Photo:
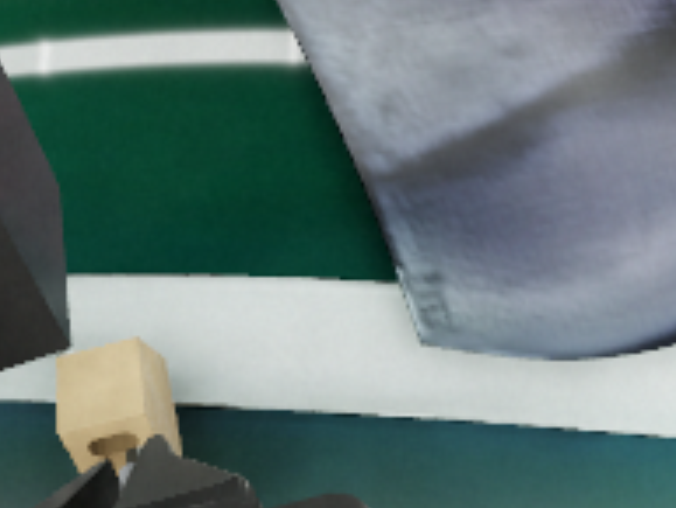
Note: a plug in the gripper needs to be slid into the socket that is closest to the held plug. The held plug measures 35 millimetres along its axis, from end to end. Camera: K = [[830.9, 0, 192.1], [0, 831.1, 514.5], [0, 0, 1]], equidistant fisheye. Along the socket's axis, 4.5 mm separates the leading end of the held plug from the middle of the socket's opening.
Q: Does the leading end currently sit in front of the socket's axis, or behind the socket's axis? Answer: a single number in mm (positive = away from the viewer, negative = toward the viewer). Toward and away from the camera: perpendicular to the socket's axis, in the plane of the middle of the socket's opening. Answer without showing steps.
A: -3
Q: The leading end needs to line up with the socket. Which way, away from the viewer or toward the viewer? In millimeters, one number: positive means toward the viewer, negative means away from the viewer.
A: -3
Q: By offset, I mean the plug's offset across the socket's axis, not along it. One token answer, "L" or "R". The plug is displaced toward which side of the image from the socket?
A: R
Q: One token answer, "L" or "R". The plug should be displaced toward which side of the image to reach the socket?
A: L
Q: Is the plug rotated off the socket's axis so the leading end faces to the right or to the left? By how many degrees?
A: 0°
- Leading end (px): x=141, y=449
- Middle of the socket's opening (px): x=113, y=444
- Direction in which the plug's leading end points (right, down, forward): [-0.11, -0.76, 0.64]
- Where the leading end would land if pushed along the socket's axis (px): x=140, y=435
